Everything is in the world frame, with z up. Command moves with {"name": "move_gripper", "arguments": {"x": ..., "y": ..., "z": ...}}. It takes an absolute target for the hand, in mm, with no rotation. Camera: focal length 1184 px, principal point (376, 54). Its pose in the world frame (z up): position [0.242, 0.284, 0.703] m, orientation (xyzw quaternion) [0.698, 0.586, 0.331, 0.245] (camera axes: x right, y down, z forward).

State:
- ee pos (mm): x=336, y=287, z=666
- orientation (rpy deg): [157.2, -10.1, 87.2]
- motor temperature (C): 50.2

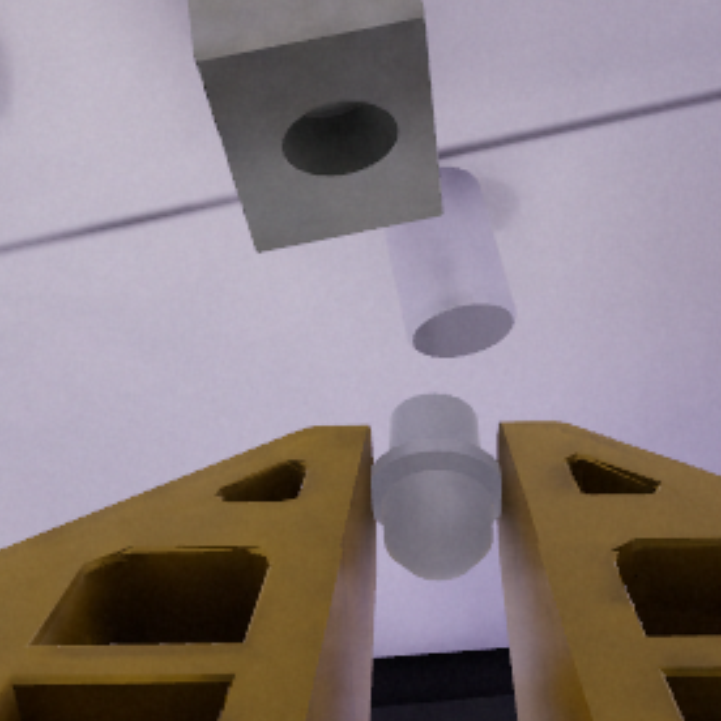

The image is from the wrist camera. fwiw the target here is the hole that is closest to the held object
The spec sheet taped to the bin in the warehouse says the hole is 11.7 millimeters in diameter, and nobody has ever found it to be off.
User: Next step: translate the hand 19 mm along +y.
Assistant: {"name": "move_gripper", "arguments": {"x": 336, "y": 306, "z": 666}}
